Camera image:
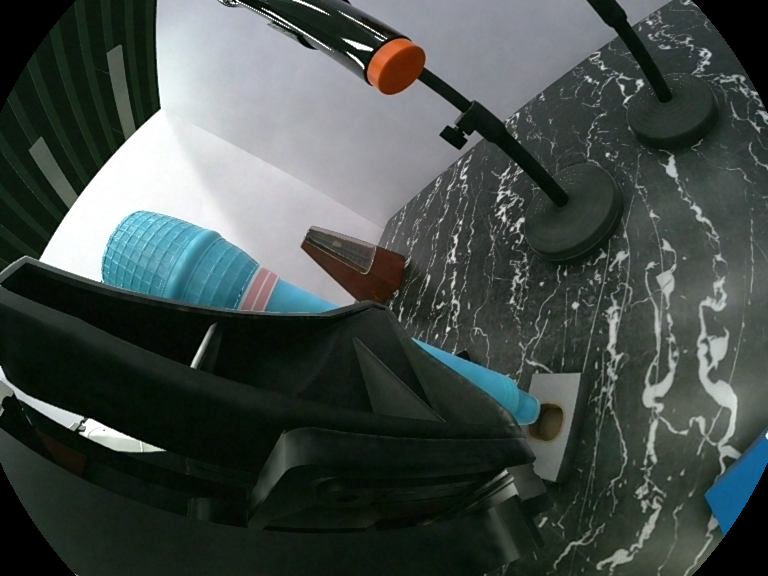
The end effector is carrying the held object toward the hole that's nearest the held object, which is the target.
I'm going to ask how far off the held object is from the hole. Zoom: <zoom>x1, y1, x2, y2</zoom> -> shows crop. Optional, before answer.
<zoom>490, 370, 590, 470</zoom>
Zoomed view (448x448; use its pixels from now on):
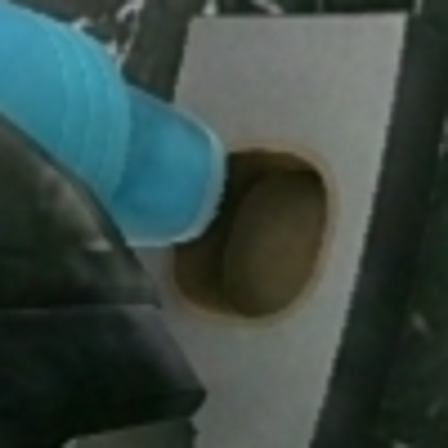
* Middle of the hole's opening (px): (248, 232)
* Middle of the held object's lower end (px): (186, 185)
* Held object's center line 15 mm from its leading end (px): (128, 170)
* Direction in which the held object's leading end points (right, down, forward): [0.85, 0.41, 0.32]
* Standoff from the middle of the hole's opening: 11.7 mm
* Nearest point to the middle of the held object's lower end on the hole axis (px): (210, 219)
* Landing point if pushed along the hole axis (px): (224, 200)
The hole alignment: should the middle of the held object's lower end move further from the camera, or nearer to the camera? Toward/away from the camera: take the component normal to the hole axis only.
Nearer
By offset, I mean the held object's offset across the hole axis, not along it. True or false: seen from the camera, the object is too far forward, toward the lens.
False
